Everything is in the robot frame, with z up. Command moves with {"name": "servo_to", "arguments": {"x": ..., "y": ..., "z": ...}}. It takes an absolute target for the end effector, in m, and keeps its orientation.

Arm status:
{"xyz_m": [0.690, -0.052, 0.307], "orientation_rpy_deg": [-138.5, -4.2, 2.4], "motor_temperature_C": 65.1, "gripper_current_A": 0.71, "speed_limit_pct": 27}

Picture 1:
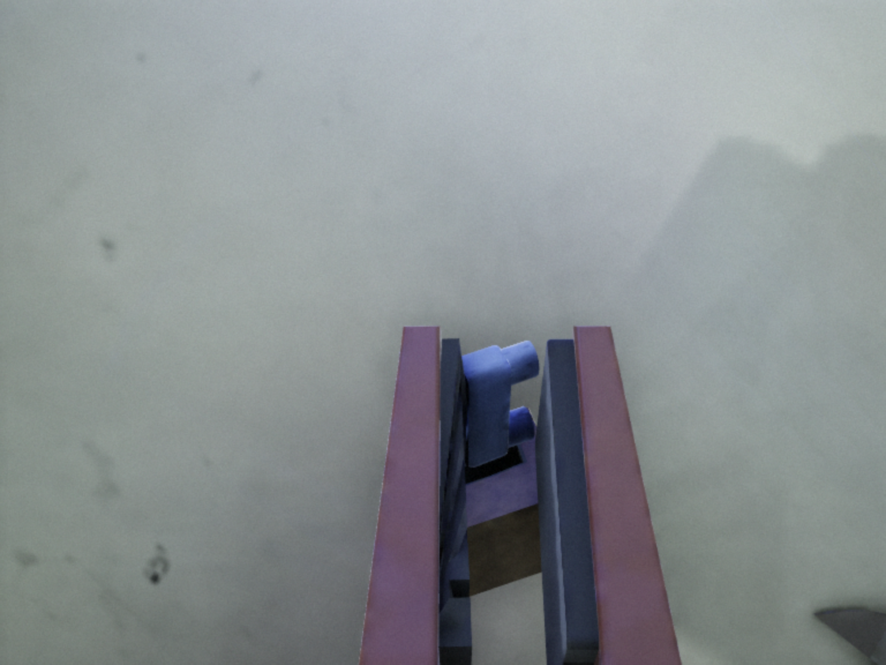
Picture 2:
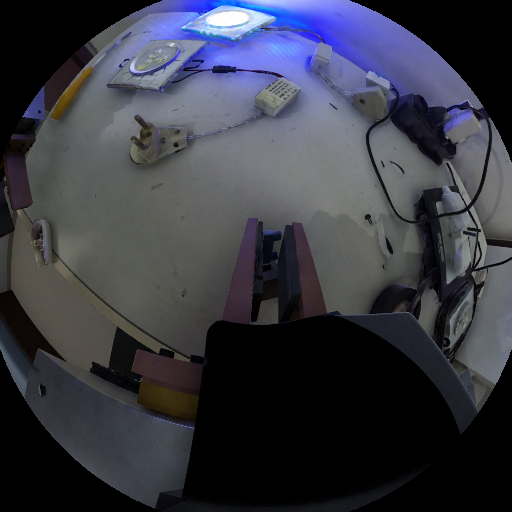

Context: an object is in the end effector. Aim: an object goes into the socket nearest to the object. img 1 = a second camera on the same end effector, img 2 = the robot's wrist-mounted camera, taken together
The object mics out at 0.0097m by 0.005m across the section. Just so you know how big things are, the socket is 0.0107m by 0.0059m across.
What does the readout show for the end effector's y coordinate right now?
-0.052 m

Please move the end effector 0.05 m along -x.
{"name": "servo_to", "arguments": {"x": 0.640, "y": -0.052, "z": 0.307}}
